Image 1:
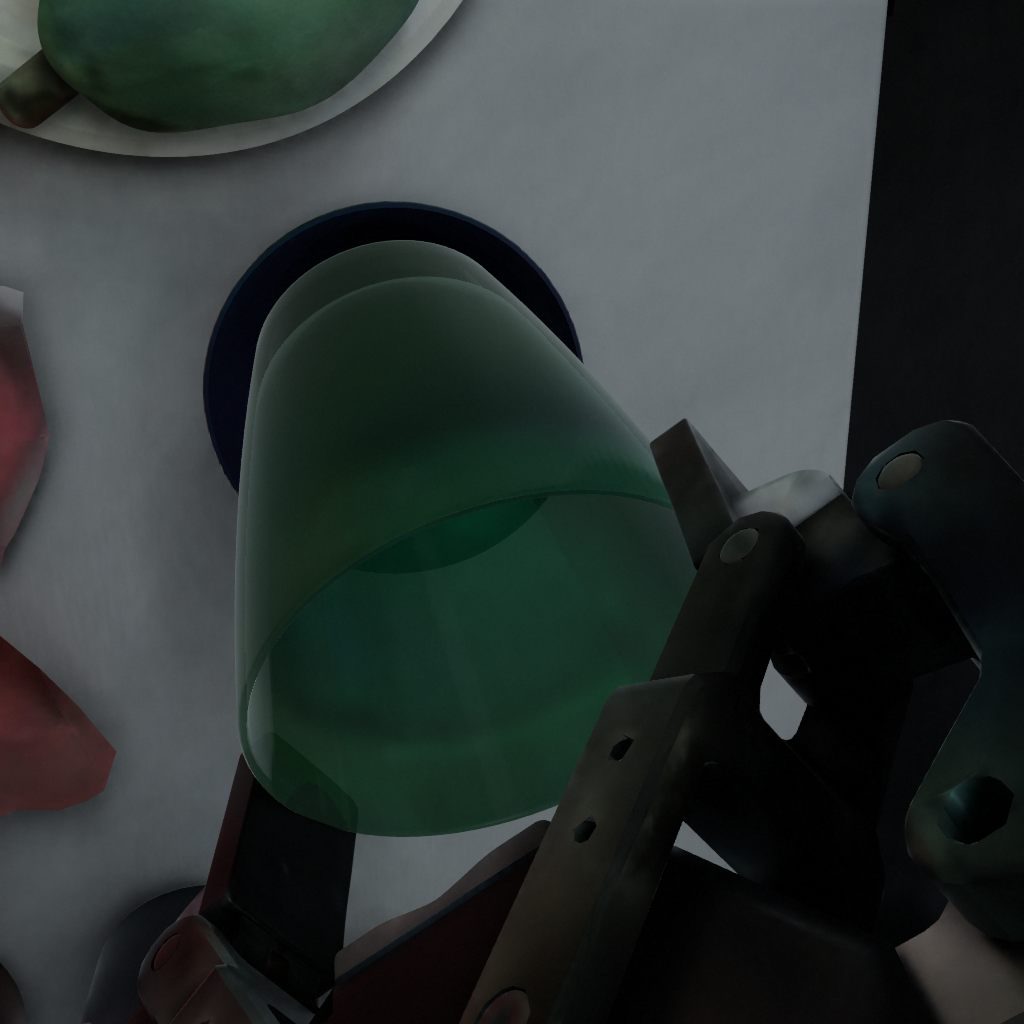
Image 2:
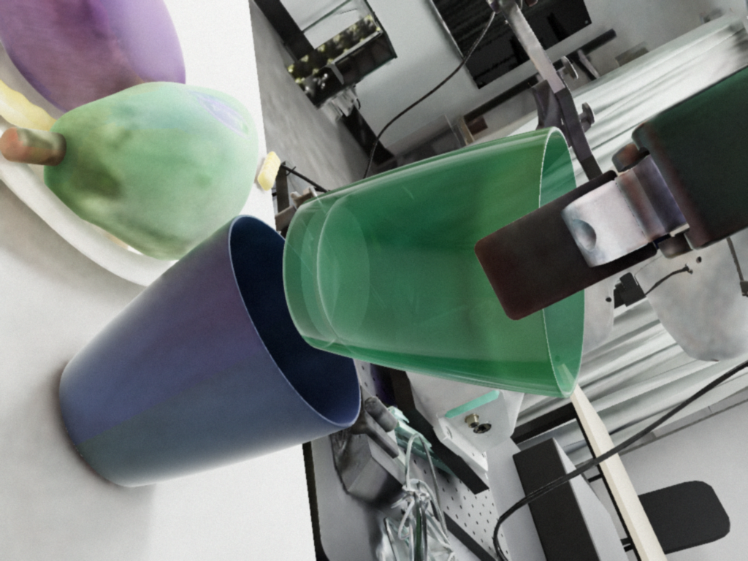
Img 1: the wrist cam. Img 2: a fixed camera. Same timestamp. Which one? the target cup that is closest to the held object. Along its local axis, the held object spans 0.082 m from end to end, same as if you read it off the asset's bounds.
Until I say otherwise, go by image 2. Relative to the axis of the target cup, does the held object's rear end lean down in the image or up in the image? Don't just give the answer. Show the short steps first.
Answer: Leading end at (318, 273)
50 mm back along its center line: (461, 266)
If it were straight, that would be at (449, 202)
The difference has a component of 62.2 px down in the image
At about 3.16 px/mm, that's 62.2 / 3.16 = 19.7 mm
Its rear end leans asin(19.7 / 50) = 23° that way, so its leading end points up in the image
Answer: down
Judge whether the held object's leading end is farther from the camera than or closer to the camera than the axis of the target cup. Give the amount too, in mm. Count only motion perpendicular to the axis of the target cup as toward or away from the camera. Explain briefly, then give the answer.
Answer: Image 2: leading end at (318, 273), target cup at (298, 318)
Image 1: leading end at (386, 352), target cup at (398, 396)
Let g be the gap along the axis, d the offset away from image 2's camera, and s the offset downward in image 2
s ≈ -10.0 mm
In image 2 it looks 13.3 mm out along the axis: 0.94 g + 0.35 d + 0.01 s = 13.3
In image 1 it looks -0.2 mm across the axis (right is positive): 0.8 d + 0.6 s = -0.2
Solving: g = 11.6 mm, d = 7.2 mm
Answer: 7.2 mm farther
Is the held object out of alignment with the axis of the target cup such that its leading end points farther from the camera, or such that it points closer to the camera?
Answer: farther
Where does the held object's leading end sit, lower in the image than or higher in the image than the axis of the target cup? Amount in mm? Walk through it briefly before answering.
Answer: Leading end at (318, 273), target cup at (298, 318)
Gap along the axis ≈ 11.6 mm
Pushed straight in, it lands at (290, 289)
Its miss has a component of 29.6 px up in the image
Scale that way ≈ 2.97 px/mm
Offset = 29.6 / 2.97 = 10.0 mm
Answer: 10.0 mm higher
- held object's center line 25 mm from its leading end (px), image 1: (418, 434)
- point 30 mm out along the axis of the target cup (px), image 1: (409, 437)
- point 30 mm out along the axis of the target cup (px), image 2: (375, 277)
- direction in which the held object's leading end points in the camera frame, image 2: [-0.92, 0.04, 0.39]
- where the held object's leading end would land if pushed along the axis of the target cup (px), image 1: (383, 339)
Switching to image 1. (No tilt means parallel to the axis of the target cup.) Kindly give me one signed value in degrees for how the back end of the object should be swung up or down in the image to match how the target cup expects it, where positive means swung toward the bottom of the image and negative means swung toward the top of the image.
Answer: -24°
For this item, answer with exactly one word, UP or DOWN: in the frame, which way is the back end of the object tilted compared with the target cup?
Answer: DOWN
